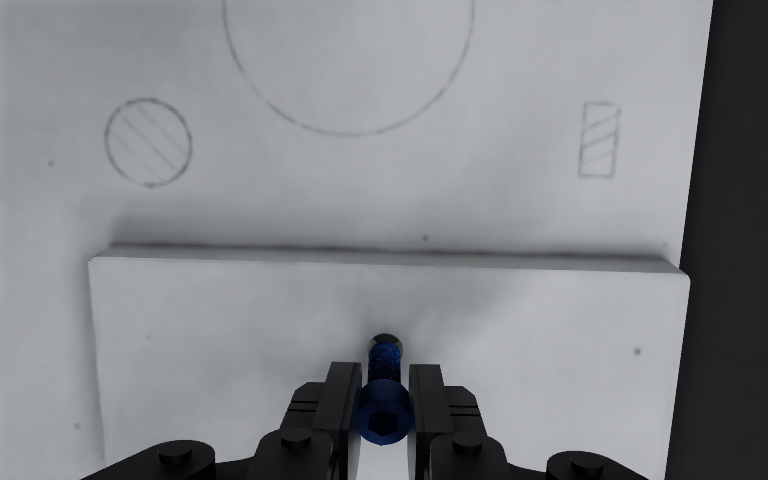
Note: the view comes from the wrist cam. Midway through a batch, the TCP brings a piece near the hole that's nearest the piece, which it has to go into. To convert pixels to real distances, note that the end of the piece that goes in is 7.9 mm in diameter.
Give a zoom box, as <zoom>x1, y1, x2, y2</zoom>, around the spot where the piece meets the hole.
<zoom>340, 320, 470, 450</zoom>
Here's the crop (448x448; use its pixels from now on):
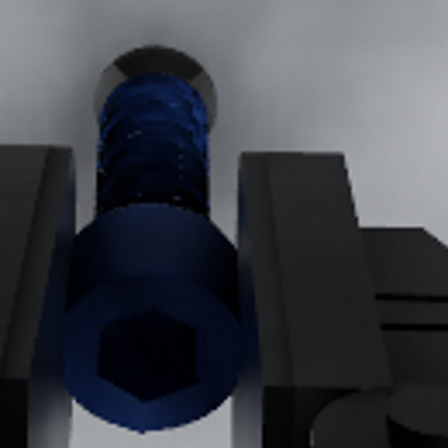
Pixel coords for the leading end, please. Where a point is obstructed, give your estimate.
(154, 115)
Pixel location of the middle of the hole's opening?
(155, 104)
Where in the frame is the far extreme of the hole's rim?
(150, 160)
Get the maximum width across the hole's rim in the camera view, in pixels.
121 px
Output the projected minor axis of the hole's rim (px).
112 px
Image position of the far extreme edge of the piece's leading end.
(150, 161)
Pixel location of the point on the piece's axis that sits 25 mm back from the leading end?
(150, 327)
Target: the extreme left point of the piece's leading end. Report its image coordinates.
(99, 111)
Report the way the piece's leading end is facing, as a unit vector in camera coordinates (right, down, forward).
[0.01, -0.39, 0.92]
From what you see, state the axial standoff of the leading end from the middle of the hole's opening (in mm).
1.9 mm
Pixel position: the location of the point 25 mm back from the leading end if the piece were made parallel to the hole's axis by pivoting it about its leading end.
(141, 272)
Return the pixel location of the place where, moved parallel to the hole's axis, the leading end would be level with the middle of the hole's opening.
(154, 105)
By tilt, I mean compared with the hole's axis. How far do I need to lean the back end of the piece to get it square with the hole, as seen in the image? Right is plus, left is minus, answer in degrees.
-2°
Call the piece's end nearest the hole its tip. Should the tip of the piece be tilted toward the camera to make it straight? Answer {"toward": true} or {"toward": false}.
{"toward": false}
